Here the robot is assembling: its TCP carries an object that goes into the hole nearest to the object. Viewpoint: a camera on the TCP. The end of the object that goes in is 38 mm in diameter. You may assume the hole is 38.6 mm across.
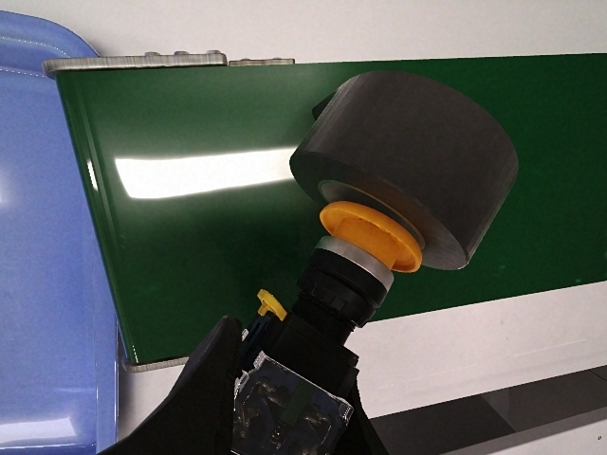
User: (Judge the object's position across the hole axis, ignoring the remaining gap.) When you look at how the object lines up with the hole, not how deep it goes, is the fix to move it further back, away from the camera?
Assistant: No
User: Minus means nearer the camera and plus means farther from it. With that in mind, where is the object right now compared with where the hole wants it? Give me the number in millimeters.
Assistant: +2.5 mm
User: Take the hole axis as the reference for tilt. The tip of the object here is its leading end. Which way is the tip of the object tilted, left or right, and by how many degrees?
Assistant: Left, 2 degrees
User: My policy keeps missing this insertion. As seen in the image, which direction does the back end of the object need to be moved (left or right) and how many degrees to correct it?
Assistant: Left, 2 degrees
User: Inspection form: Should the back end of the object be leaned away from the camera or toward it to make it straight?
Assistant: The back end should be leaned 8° away from the camera.
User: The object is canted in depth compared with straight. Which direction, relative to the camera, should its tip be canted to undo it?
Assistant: Toward the camera
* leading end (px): [373, 229]
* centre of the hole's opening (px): [367, 216]
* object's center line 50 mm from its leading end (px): [298, 359]
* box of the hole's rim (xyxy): [321, 182, 420, 247]
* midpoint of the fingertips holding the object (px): [280, 365]
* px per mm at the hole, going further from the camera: 0.8
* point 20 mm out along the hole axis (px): [336, 264]
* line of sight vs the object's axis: 68°
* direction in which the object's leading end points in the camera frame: [0.53, -0.81, 0.27]
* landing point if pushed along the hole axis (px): [376, 224]
